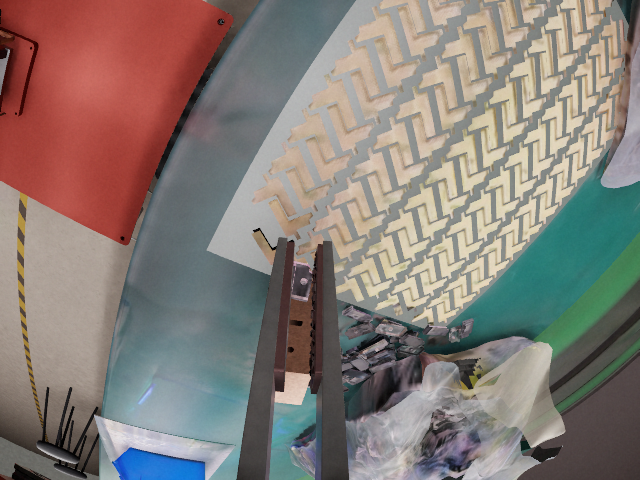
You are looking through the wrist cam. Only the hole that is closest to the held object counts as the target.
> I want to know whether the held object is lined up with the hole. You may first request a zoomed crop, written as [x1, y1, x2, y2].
[230, 240, 330, 340]
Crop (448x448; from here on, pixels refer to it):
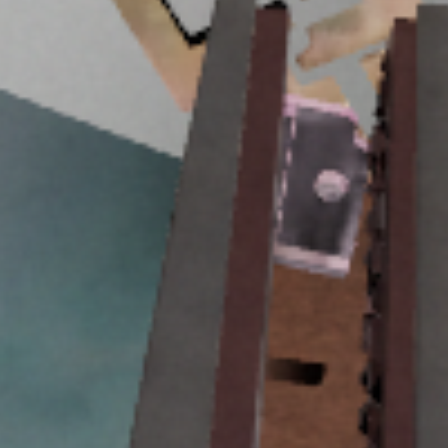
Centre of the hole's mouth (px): (280, 369)
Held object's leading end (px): (305, 260)
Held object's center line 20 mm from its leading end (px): (330, 121)
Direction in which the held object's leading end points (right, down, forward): [-0.16, 0.76, 0.63]
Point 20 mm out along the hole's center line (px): (307, 241)
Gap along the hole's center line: 15.2 mm
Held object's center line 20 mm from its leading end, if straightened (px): (337, 112)
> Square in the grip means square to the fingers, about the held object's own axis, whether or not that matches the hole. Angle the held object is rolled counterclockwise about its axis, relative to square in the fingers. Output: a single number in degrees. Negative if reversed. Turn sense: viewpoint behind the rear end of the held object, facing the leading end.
-8
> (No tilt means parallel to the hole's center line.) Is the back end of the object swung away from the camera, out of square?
No
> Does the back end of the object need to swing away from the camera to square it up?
Yes
